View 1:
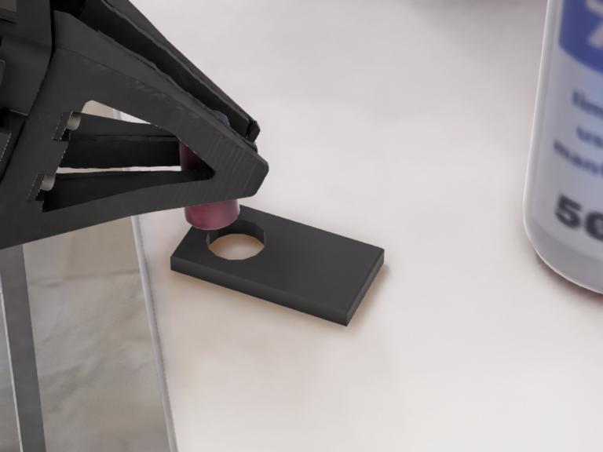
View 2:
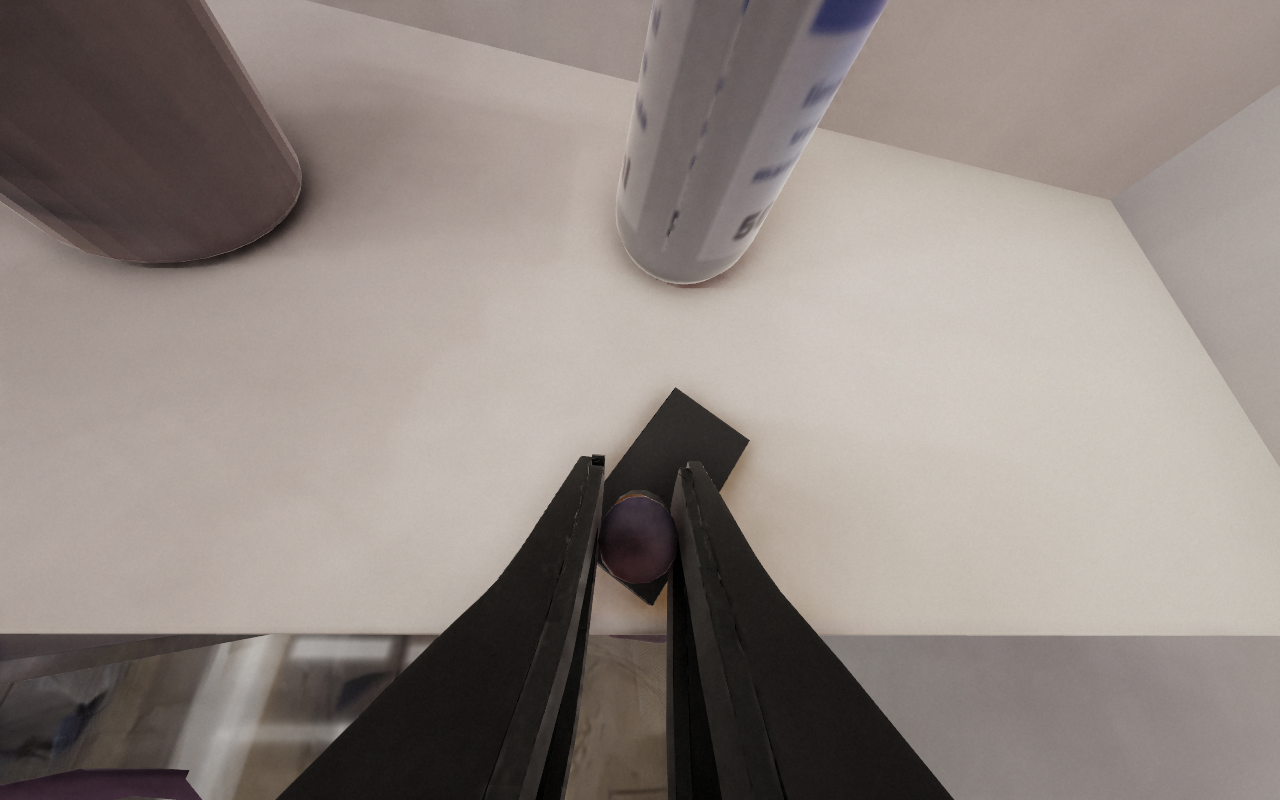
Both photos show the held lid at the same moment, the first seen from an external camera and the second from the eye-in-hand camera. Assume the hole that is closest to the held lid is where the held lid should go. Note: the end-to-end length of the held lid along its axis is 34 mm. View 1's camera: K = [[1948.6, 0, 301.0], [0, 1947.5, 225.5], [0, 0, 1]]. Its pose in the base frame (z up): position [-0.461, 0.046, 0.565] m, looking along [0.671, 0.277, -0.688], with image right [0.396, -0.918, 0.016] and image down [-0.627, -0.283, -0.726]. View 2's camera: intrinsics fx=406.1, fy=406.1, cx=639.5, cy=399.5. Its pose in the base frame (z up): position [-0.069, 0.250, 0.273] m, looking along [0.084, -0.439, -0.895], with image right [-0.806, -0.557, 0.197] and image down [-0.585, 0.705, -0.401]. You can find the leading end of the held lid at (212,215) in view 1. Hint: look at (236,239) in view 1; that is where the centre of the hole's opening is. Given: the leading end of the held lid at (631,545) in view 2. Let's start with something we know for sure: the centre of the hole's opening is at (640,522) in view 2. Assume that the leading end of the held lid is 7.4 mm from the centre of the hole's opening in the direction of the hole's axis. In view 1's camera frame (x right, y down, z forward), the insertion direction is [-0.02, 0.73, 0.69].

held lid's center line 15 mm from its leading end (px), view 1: (208,174)
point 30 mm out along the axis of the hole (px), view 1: (235,164)
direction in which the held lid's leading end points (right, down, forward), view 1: [0.05, 0.81, 0.59]
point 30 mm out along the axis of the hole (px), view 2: (669,504)
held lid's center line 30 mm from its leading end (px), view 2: (637,539)
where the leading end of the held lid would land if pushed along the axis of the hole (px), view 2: (626,547)
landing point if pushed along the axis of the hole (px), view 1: (212,233)
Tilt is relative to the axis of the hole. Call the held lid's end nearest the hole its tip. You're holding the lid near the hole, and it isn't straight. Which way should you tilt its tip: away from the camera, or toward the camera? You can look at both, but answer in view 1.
away
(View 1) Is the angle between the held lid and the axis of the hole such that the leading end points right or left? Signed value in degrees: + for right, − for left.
4
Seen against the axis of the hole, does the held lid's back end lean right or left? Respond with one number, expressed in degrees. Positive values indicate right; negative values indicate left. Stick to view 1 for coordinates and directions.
-4
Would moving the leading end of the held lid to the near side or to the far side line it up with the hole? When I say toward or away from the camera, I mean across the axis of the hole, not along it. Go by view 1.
near side
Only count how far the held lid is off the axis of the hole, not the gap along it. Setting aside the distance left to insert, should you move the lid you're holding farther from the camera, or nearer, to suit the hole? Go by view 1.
Nearer
